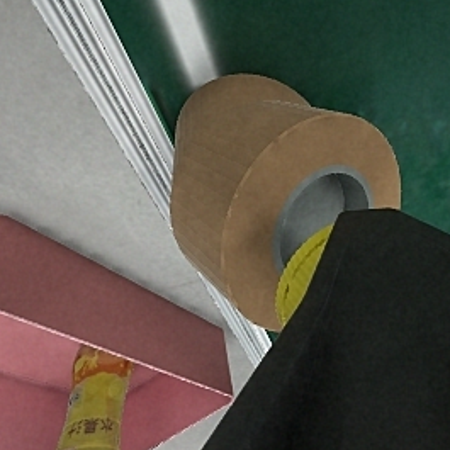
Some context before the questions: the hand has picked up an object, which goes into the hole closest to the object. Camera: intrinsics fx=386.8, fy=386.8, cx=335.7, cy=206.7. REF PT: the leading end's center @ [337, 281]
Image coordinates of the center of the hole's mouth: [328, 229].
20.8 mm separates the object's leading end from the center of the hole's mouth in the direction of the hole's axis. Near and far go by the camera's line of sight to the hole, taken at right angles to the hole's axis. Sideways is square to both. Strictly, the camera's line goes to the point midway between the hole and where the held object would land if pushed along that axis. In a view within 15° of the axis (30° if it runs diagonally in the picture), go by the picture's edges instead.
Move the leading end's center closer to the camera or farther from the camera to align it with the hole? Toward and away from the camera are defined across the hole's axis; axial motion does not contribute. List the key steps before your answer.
Leading end at [337, 281], hole at [328, 229]
Gap along the axis ≈ 20.8 mm
Pushed straight in, it lands at [285, 247]
Its miss has a component of 27.9 px closer to the camera
Scale that way ≈ 2.53 px/mm
Offset = 27.9 / 2.53 = 11.0 mm
Answer: farther

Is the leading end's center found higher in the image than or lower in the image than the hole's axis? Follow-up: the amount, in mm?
lower, 10.4 mm

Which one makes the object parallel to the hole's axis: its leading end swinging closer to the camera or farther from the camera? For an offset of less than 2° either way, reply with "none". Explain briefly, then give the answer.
If it were straight, the object would be seen about 52° from end-on
It's seen about 49° from end-on
Its rear end leans 52 - 49 = 3° closer to the camera, so its leading end points farther from the camera
Answer: closer

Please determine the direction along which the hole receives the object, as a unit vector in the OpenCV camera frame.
[-0.66, -0.30, 0.69]

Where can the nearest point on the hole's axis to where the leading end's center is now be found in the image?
[381, 257]
